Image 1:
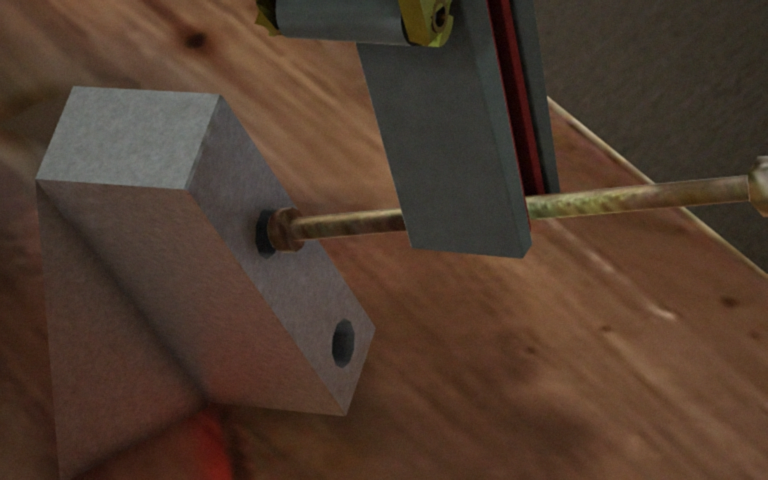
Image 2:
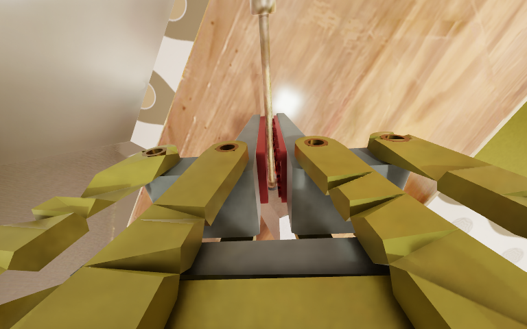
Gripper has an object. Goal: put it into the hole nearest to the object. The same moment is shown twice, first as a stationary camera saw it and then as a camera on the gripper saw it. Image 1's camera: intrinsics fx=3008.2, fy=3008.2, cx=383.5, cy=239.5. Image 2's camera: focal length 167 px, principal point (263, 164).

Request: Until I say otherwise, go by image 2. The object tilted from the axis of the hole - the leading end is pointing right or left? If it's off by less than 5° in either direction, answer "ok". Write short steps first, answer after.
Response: Leading end at (272, 184)
50 mm back along its center line: (269, 128)
If it were straight, that would be at (268, 123)
The difference has a component of 0.6 px right
At about 1.55 px/mm, that's 0.6 / 1.55 = 0.4 mm
Its back end leans asin(0.4 / 50) = 0° that way
=> ok
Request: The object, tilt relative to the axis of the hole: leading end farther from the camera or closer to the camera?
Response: farther
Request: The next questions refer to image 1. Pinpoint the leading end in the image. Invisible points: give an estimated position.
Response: (277, 231)
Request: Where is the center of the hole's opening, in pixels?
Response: (267, 232)
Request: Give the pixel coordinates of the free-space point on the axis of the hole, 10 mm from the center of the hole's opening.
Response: (313, 236)
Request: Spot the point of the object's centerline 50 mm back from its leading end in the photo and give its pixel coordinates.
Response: (498, 210)
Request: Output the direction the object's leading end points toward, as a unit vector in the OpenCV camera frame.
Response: [-0.84, 0.07, 0.53]
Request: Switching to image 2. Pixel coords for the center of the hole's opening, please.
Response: (272, 186)
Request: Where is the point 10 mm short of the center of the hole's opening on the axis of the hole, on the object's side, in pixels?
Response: (272, 176)
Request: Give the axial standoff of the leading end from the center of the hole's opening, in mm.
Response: 1.9 mm
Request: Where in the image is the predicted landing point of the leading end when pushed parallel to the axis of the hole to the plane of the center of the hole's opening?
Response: (272, 186)
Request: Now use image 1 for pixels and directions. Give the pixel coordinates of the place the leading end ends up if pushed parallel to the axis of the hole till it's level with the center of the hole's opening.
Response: (268, 230)
